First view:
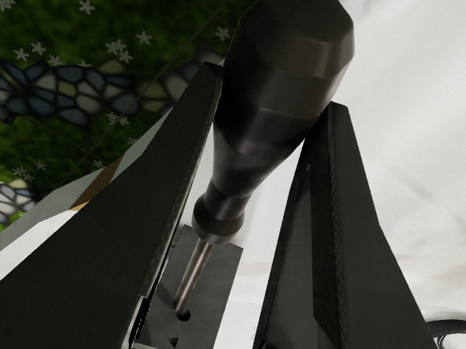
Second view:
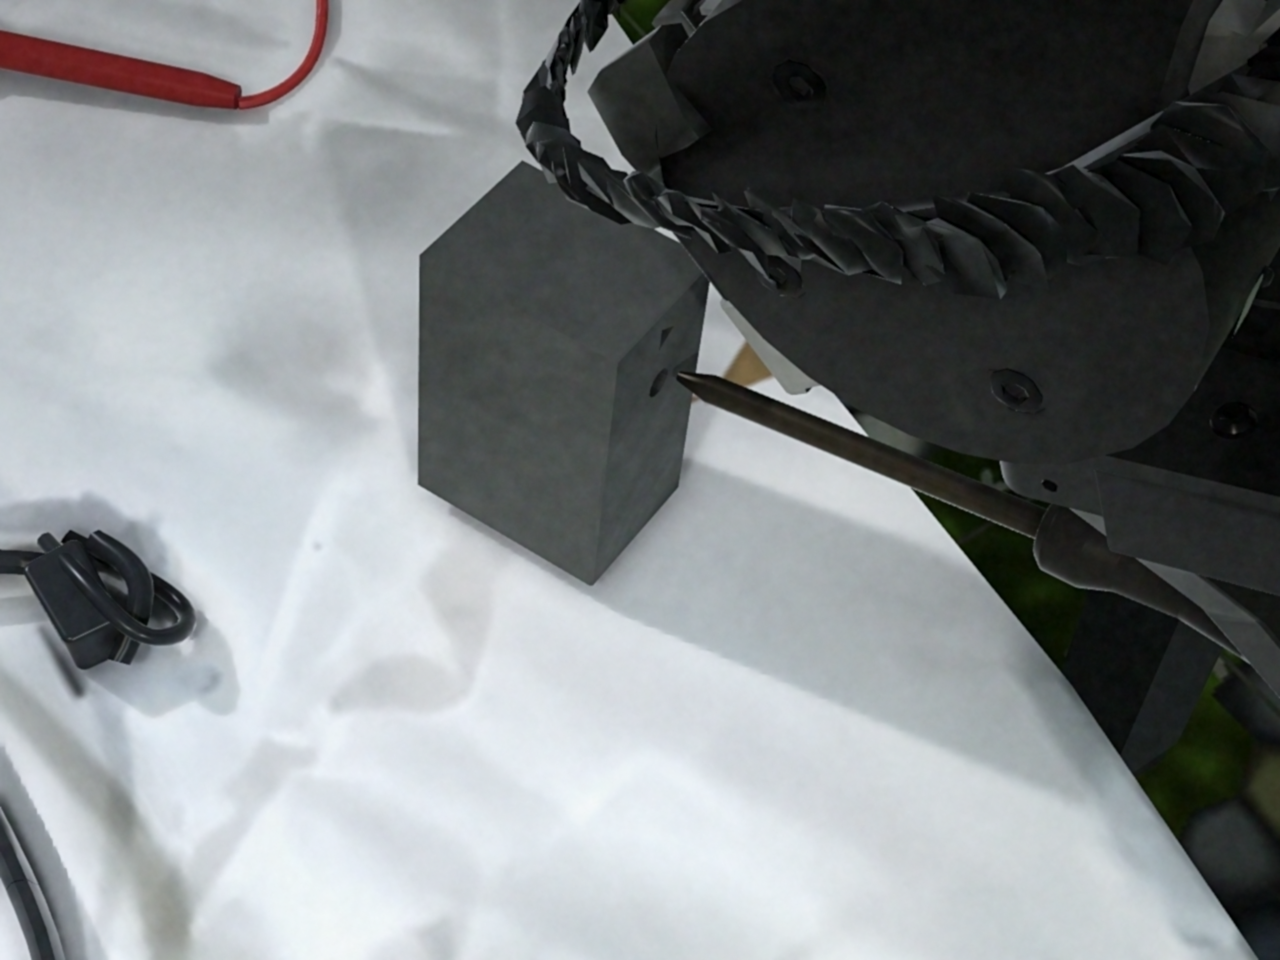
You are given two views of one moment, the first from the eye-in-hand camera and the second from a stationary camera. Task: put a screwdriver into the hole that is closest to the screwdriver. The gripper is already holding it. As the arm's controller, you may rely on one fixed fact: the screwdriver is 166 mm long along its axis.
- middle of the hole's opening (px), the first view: (183, 314)
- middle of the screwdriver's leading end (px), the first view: (176, 309)
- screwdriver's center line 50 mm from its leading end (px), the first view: (197, 262)
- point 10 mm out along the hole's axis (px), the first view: (188, 304)
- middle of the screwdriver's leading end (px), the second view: (678, 376)
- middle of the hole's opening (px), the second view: (658, 382)
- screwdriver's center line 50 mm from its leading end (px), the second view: (907, 469)
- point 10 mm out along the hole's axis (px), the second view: (701, 406)
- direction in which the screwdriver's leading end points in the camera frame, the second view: [-0.85, -0.37, 0.39]
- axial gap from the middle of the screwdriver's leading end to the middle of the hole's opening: 2 mm
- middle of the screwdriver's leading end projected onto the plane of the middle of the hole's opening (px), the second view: (669, 370)
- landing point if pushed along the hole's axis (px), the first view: (175, 311)

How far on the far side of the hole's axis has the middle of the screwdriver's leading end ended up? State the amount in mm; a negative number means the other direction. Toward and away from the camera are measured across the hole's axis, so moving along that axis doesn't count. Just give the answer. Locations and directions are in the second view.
2

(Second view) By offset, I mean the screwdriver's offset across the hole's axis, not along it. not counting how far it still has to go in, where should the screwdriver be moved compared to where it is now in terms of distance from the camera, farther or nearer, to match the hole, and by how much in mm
nearer, 2 mm

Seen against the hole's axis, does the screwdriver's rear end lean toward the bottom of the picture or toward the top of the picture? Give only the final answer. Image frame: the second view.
up

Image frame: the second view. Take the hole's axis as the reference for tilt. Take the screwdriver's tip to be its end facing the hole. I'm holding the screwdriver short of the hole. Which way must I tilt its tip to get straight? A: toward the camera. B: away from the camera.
A

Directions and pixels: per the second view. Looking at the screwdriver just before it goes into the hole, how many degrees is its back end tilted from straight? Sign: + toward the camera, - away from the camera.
+5.5°

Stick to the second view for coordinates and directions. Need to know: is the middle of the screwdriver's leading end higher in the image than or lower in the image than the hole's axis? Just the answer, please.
higher

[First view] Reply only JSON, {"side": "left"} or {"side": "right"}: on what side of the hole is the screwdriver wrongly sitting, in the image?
{"side": "left"}
